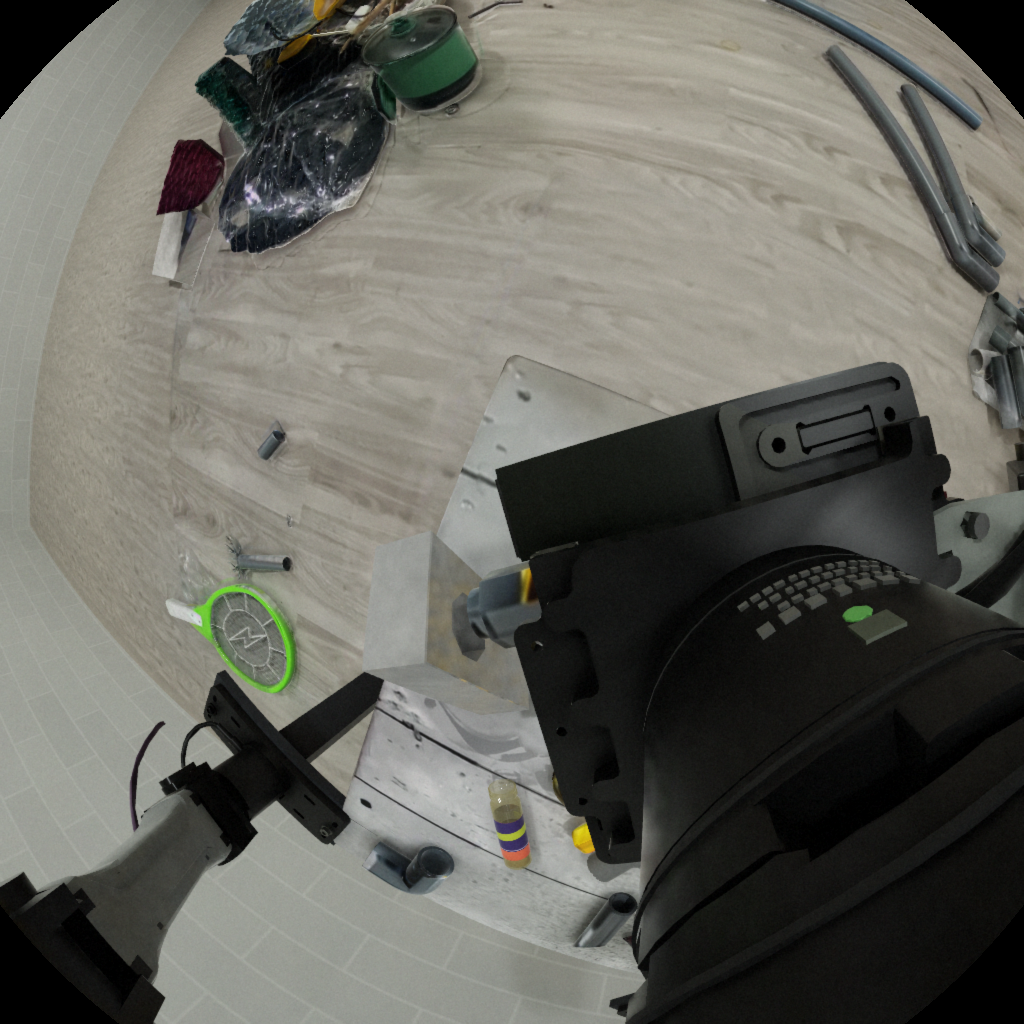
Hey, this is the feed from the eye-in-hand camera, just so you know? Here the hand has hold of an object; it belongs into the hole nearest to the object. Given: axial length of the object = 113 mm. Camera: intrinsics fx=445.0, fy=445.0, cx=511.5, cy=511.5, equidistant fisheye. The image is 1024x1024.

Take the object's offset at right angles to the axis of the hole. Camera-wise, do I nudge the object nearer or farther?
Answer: farther
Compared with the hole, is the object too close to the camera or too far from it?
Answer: Too close
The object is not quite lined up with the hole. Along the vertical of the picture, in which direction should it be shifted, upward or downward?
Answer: Downward
